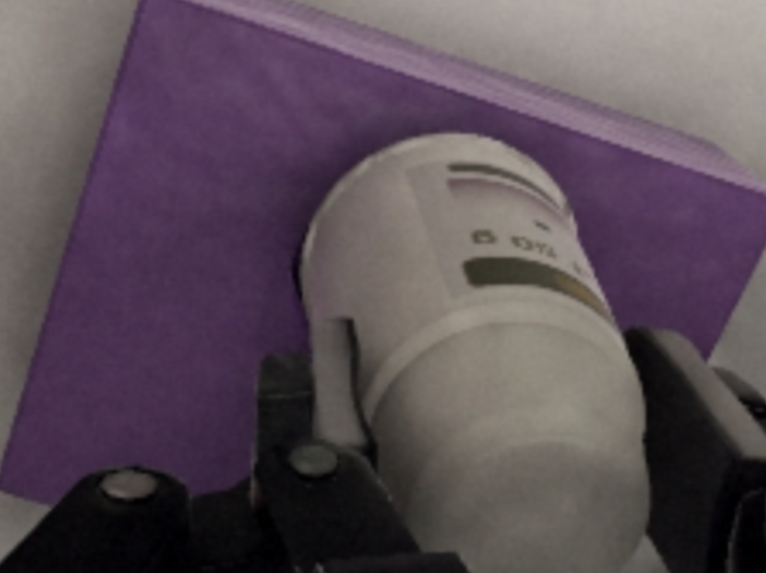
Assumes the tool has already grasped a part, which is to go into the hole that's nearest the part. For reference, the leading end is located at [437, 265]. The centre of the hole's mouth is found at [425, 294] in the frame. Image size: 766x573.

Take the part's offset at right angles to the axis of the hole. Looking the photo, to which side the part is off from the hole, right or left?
Right
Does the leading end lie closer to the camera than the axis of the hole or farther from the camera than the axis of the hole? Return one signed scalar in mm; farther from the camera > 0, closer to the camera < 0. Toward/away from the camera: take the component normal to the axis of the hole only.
-6.3
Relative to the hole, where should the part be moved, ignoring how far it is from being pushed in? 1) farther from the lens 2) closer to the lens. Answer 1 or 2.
1
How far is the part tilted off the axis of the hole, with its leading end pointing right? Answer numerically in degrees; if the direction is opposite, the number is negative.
-1
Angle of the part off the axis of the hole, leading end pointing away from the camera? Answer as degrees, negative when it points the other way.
-4
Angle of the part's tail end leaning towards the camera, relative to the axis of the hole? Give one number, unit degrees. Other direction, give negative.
-4
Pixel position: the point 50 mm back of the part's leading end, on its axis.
[492, 428]
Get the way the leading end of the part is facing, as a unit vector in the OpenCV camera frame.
[0.02, -0.37, 0.93]
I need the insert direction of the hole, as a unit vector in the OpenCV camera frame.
[0.06, -0.31, 0.95]
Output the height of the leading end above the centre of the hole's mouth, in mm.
4.4 mm
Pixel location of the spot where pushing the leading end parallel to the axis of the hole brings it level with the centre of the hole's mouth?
[434, 255]
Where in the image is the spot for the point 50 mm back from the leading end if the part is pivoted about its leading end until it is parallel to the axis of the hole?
[480, 406]
